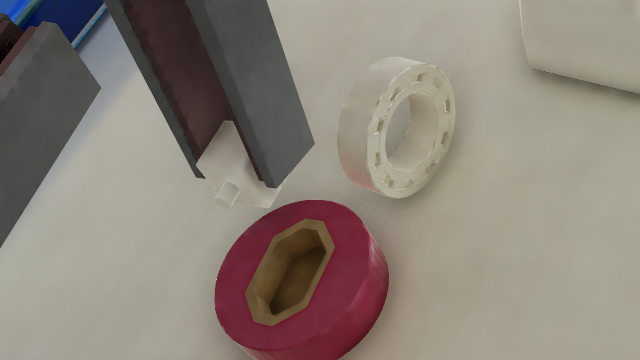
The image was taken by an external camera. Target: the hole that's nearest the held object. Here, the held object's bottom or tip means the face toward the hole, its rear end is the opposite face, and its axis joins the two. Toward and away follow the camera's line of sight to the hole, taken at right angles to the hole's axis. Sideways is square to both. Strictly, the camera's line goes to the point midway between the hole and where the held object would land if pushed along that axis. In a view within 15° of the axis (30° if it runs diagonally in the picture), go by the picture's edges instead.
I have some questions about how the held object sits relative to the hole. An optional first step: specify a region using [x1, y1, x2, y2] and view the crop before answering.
[180, 70, 470, 360]
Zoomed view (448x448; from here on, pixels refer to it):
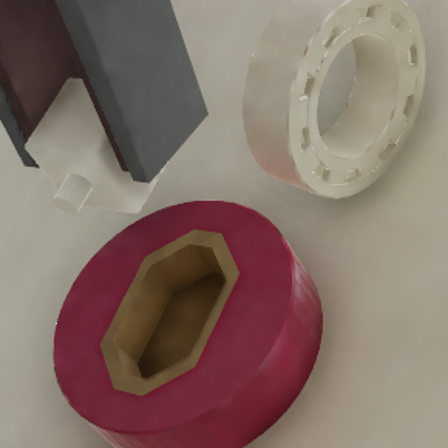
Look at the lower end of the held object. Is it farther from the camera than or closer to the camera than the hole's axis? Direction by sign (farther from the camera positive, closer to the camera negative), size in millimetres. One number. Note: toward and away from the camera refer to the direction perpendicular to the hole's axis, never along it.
+10
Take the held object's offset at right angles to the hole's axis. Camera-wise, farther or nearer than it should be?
Farther
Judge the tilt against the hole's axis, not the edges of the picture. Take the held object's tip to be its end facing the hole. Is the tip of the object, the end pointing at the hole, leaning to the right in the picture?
No
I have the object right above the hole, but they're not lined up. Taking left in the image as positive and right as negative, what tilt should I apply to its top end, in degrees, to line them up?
2°
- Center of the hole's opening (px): (169, 309)
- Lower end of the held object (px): (124, 174)
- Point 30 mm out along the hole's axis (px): (93, 222)
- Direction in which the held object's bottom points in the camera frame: [0.40, 0.62, 0.67]
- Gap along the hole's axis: 26 mm
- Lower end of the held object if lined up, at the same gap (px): (105, 236)
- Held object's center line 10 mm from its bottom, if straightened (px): (98, 142)
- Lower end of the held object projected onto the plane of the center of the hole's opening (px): (184, 249)
